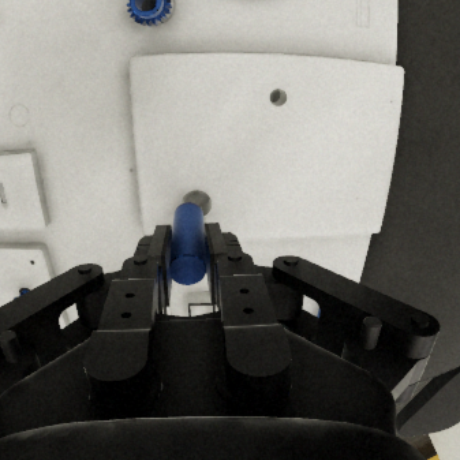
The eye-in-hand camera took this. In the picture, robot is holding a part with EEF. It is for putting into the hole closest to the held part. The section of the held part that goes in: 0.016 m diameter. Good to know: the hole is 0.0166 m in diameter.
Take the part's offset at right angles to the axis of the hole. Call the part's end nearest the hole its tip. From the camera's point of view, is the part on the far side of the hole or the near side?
The far side
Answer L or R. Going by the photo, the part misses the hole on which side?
L
